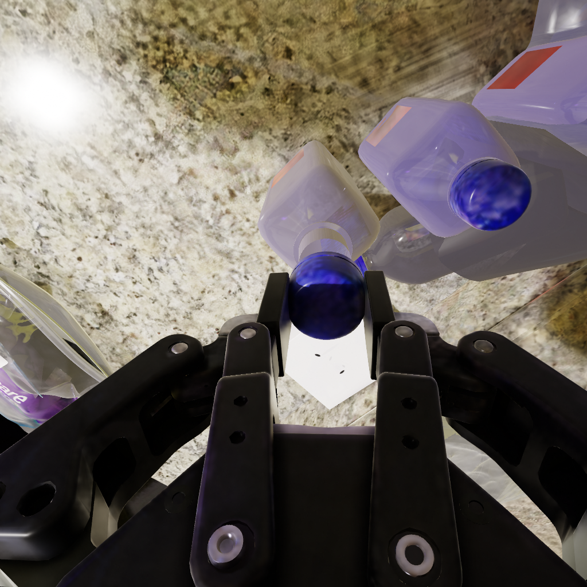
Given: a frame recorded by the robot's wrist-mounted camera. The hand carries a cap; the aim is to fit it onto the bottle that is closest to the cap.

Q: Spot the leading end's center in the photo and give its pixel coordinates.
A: (326, 285)

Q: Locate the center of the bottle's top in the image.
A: (325, 263)

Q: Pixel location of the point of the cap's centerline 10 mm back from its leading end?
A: (326, 298)

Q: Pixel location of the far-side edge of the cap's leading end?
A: (332, 316)

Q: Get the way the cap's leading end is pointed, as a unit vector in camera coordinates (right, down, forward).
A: [0.09, -0.50, 0.86]

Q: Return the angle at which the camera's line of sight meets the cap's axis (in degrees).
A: 29.1

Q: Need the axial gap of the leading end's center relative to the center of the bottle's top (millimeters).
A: 33.1

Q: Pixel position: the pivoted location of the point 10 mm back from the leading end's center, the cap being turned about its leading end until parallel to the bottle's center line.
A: (328, 297)

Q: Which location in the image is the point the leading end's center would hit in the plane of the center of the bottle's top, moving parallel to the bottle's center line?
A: (320, 254)

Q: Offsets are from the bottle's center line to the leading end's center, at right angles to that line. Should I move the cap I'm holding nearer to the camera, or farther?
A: I should move it farther.

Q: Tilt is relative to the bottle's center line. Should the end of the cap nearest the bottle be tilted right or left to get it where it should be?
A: left

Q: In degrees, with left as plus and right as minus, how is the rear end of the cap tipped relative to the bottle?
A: +5.5°

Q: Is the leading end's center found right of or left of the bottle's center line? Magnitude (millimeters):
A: 1.2 mm left

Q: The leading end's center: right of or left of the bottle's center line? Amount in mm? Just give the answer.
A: 1.2 mm left

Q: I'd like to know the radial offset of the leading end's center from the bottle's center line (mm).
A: 5.5

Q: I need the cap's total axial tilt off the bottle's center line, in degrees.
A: 5.5
